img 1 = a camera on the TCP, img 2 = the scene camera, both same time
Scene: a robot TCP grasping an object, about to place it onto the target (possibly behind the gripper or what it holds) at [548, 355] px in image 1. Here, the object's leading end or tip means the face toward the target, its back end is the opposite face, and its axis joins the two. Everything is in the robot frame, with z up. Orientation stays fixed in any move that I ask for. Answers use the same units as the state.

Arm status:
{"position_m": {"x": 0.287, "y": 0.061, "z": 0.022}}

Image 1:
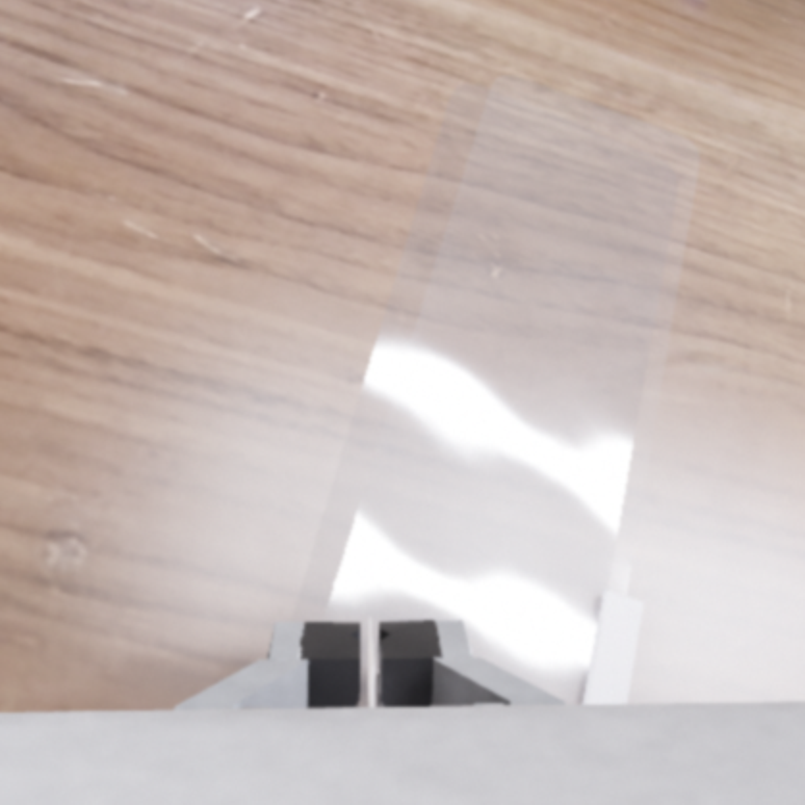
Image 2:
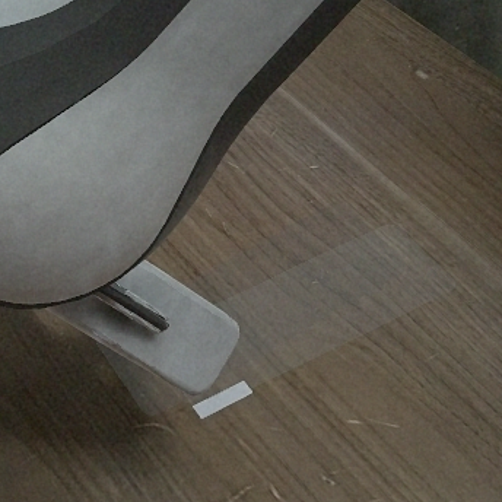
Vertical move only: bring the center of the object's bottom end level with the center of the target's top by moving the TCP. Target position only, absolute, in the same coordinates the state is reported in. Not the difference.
{"x": 0.287, "y": 0.061, "z": 0.009}

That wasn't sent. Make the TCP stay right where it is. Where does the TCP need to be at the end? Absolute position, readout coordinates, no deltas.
{"x": 0.287, "y": 0.061, "z": 0.022}
